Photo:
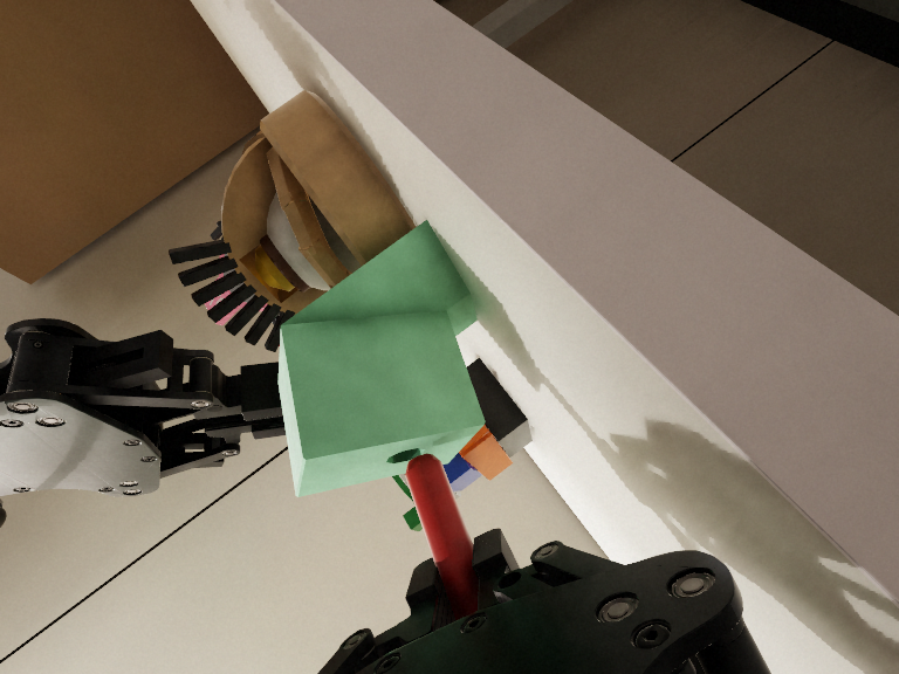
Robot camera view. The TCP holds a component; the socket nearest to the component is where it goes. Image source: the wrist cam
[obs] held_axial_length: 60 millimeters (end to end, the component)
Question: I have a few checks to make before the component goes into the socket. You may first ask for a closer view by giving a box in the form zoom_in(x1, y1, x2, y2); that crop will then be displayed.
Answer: zoom_in(320, 390, 540, 610)
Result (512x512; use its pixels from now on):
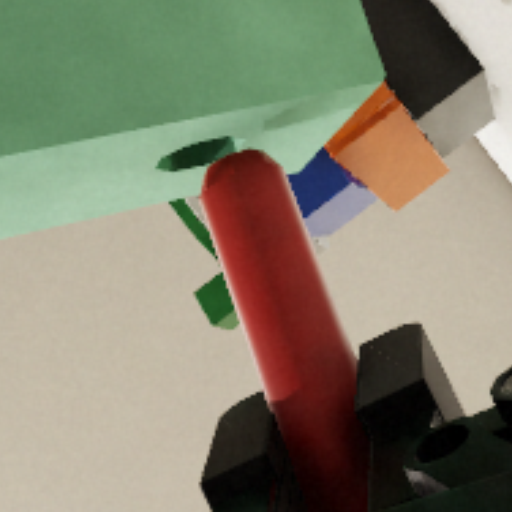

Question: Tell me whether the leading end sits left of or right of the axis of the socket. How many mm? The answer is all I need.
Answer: 4 mm right

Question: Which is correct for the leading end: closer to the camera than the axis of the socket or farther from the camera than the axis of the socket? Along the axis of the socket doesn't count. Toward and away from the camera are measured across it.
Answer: closer

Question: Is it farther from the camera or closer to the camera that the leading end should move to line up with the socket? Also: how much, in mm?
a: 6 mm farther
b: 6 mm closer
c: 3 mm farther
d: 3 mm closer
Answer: c

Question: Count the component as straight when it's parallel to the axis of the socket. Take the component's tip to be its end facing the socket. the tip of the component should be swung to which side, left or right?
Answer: right

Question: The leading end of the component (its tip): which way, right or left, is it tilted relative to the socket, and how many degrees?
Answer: Left, 4°
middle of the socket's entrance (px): (200, 154)
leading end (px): (233, 161)
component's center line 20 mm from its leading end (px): (291, 324)
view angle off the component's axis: 72°
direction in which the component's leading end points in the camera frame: [-0.36, -0.80, 0.48]
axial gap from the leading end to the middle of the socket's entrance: 3 mm
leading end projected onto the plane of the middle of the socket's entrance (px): (227, 140)
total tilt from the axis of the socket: 6°
